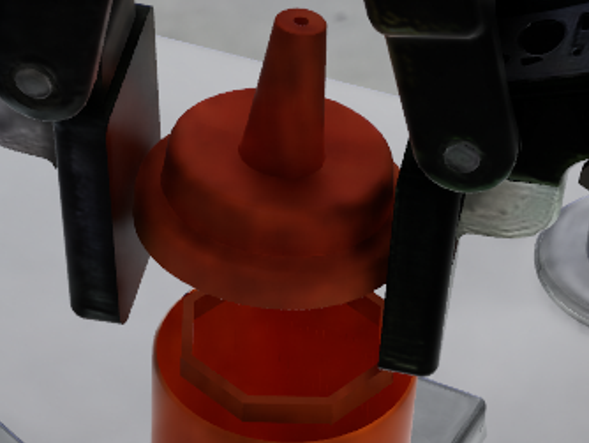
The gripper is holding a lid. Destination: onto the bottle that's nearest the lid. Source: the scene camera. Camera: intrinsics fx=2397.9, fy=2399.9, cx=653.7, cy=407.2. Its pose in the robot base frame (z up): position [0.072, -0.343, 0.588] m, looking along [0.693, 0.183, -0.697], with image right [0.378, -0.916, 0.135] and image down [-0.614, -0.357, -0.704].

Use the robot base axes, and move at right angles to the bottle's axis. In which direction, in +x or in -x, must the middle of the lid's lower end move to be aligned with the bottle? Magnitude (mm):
+x, 1 mm

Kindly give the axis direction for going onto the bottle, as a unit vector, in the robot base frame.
[0.00, 0.00, -1.00]

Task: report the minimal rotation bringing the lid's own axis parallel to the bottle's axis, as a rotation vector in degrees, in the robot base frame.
[-1, -4, 0]

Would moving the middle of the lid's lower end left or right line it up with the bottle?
Right

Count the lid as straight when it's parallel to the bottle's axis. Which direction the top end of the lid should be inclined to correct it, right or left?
It should be inclined to the left.

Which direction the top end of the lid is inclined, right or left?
It is inclined to the right.

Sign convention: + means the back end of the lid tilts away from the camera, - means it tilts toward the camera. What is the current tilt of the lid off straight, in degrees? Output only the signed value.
+3

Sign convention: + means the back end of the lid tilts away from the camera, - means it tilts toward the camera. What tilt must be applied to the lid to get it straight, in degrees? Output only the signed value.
-3
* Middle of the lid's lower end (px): [274, 225]
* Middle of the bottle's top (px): [287, 329]
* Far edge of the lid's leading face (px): [277, 143]
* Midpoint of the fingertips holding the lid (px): [270, 299]
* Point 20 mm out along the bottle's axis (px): [292, 215]
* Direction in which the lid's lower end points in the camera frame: [-0.17, 0.74, 0.65]
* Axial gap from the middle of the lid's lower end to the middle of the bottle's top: 18 mm
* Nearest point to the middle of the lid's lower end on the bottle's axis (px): [291, 226]
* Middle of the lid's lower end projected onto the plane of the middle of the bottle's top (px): [270, 328]
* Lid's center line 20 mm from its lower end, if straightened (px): [278, 100]
